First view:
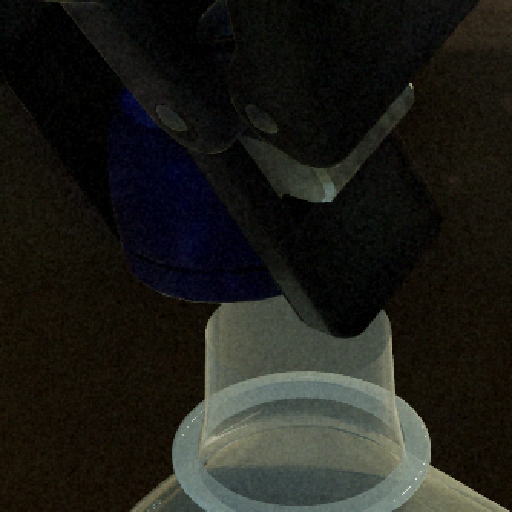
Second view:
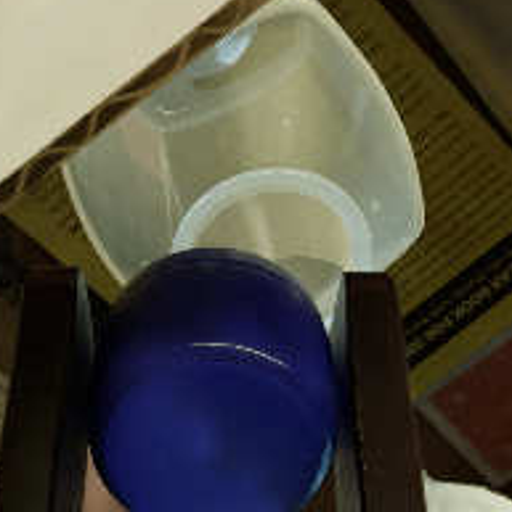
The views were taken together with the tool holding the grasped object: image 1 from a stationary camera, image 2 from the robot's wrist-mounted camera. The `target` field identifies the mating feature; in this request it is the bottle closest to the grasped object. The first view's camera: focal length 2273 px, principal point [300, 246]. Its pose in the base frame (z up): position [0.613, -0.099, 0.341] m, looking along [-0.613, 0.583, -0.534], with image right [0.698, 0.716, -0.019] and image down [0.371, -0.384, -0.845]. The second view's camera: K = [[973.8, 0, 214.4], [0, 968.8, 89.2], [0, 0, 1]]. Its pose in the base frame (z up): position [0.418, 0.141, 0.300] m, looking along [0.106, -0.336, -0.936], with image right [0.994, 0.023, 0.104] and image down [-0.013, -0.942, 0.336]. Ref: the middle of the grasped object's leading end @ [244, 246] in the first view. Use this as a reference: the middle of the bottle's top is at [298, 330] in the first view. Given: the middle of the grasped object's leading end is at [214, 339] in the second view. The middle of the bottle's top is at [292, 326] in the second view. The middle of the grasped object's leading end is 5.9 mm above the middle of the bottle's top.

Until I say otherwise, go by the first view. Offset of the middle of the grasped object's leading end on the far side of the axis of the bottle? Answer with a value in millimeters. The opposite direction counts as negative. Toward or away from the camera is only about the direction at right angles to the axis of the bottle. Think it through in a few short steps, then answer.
The first view: leading end at [244, 246], bottle at [298, 330]
The second view: leading end at [214, 339], bottle at [292, 326]
Let g be the gap along the axis, d the offset away from the first view's camera, and s the offset to the right in the first view
s ≈ -6.4 mm
In the first view it looks 10.8 mm out along the axis: 0.83 g + 0.57 d + 0.01 s = 10.8
In the second view it looks -1.4 mm out along the axis: 0.57 g - 0.71 d - 0.4 s = -1.4
Solving: g = 6.0 mm, d = 10.4 mm
Final answer: 10.4
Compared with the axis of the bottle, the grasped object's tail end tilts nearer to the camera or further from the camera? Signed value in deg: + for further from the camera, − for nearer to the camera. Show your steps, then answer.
If it were straight, the grasped object would be seen about 58° from end-on
It's seen about 62° from end-on
Its tail end leans 62 - 58 = 4° further from the camera, so its leading end points nearer to the camera
Final answer: 4
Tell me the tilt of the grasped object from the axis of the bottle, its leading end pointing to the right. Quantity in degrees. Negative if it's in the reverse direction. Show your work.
Leading end at [244, 246]
10 mm back along its center line: [235, 176]
If it were straight, that would be at [241, 178]
The difference has a component of 6.6 px to the left
At about 8.04 px/mm, that's 6.6 / 8.04 = 0.8 mm
Its tail end leans asin(0.8 / 10) = 5° that way, so its leading end points to the right
Final answer: 5
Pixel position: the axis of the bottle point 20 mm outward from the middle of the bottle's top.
[295, 192]
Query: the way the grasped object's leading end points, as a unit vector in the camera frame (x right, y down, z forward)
[0.10, 0.88, 0.47]
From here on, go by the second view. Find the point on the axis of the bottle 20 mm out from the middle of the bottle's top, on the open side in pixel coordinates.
[320, 416]
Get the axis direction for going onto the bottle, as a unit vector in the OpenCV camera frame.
[-0.10, -0.34, 0.94]
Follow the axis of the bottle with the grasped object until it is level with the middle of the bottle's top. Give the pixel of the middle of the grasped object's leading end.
[209, 315]
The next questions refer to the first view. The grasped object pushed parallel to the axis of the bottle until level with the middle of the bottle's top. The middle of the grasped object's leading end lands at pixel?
[245, 285]
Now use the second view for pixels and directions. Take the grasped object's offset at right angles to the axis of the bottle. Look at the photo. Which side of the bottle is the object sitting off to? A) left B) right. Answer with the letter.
A
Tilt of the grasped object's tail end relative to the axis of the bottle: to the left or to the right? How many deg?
left, 6°
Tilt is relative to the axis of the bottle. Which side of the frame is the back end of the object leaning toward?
Left
